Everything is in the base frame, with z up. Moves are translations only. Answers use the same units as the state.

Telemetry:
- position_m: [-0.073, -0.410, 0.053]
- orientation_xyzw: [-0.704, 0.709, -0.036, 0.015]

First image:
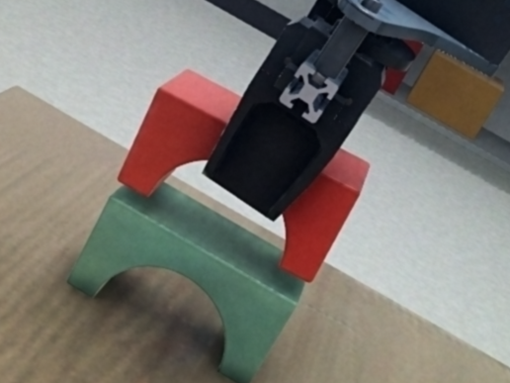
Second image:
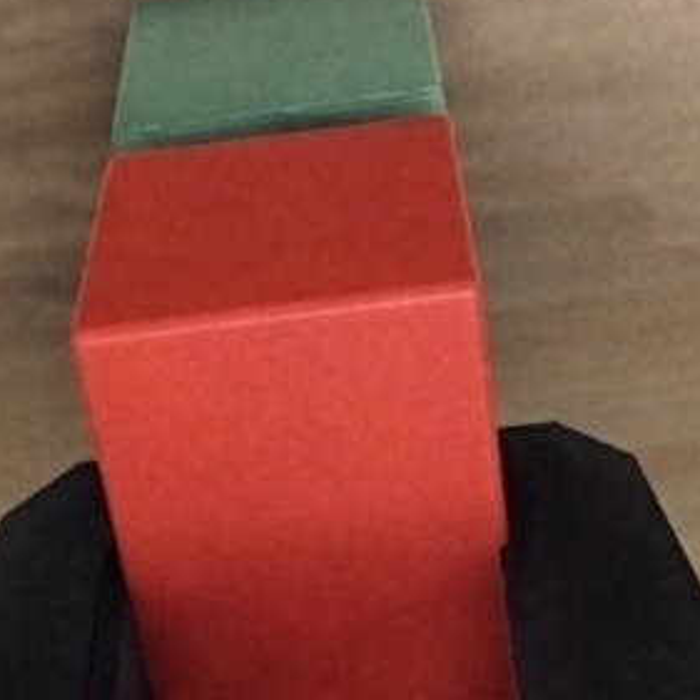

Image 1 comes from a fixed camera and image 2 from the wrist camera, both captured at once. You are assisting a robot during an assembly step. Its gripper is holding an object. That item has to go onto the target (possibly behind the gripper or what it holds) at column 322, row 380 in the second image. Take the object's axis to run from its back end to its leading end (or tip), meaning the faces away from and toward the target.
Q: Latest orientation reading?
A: [-0.704, 0.709, -0.036, 0.015]

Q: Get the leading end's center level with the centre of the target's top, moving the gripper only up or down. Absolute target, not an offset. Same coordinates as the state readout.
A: [-0.073, -0.410, 0.047]
